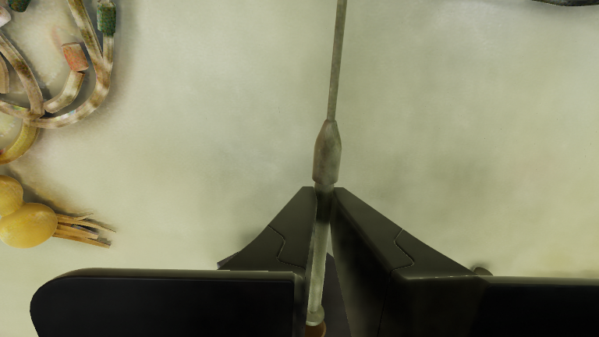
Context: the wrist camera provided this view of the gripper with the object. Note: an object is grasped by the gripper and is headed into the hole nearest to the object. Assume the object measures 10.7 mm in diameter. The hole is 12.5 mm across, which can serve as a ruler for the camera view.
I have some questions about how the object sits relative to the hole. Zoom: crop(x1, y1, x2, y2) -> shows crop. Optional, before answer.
crop(250, 207, 380, 337)
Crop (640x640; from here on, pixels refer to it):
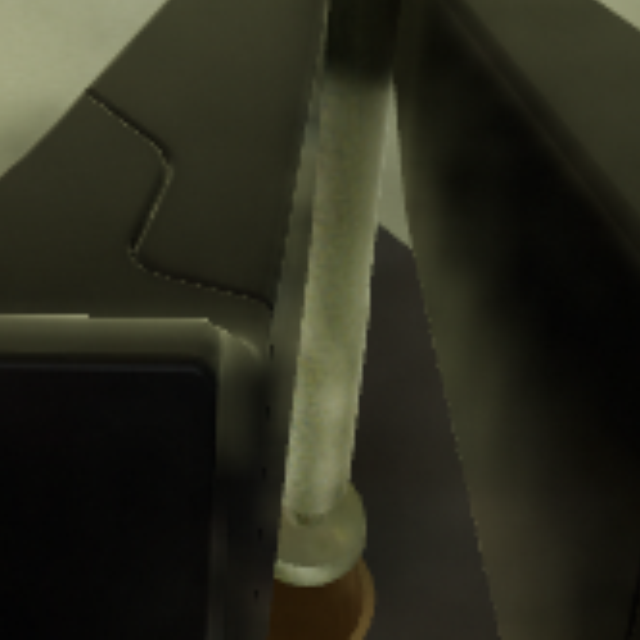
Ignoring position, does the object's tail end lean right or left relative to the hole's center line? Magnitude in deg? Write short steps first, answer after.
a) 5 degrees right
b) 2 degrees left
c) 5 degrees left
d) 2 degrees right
Leading end at (302, 541)
50 mm back along its center line: (345, 100)
If it were straight, that would be at (286, 80)
The difference has a component of 57.6 px right
At about 14.15 px/mm, that's 57.6 / 14.15 = 4.1 mm
Its tail end leans asin(4.1 / 50) = 5° that way, so its leading end points left
=> a
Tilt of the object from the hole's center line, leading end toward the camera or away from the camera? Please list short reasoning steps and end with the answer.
If it were straight, the object would be seen about 37° from end-on
It's seen about 35° from end-on
Its tail end leans 37 - 35 = 2° toward the camera, so its leading end points away from the camera
=> Away
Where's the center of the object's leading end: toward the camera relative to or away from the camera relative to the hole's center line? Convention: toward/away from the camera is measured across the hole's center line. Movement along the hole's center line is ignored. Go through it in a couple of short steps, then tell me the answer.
Leading end at (302, 541), hole at (289, 595)
Gap along the axis ≈ 1.2 mm
Pushed straight in, it lands at (302, 550)
Its miss has a component of 45.2 px away from the camera
Scale that way ≈ 10.47 px/mm
Offset = 45.2 / 10.47 = 4.3 mm
=> Away
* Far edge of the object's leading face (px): (300, 489)
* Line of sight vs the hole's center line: 35 degrees
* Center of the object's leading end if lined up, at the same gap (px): (289, 586)
